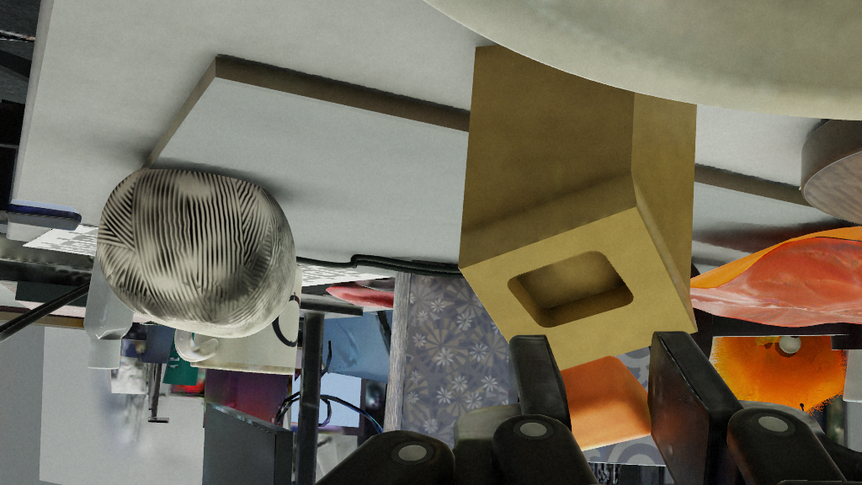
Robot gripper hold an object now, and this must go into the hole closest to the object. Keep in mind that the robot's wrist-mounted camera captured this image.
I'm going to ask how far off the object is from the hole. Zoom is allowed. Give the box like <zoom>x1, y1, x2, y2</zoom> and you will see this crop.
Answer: <zoom>410, 200, 680, 470</zoom>
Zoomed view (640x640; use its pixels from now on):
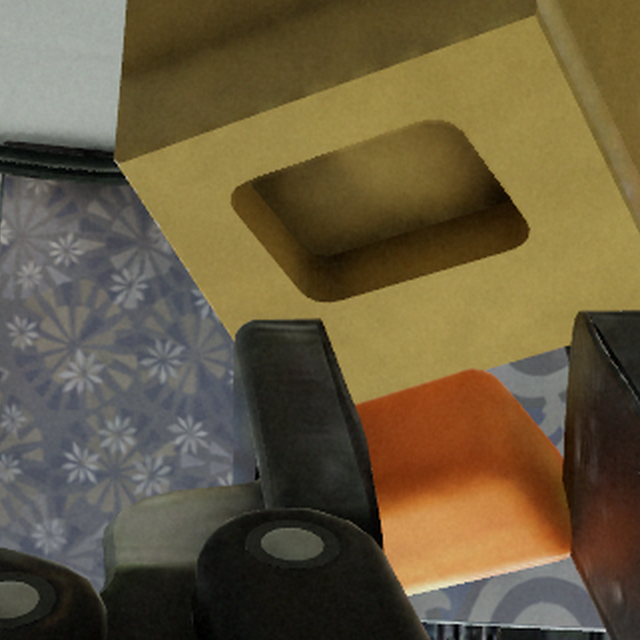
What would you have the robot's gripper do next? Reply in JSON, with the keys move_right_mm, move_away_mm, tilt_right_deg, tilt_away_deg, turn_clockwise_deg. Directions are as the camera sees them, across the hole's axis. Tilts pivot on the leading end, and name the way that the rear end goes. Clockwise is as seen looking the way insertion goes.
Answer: {"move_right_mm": -2.2, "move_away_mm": 0.0, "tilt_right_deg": -1, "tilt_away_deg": -3, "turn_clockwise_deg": 0}
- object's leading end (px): (420, 435)
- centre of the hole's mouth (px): (379, 215)
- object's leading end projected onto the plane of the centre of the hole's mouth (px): (401, 214)
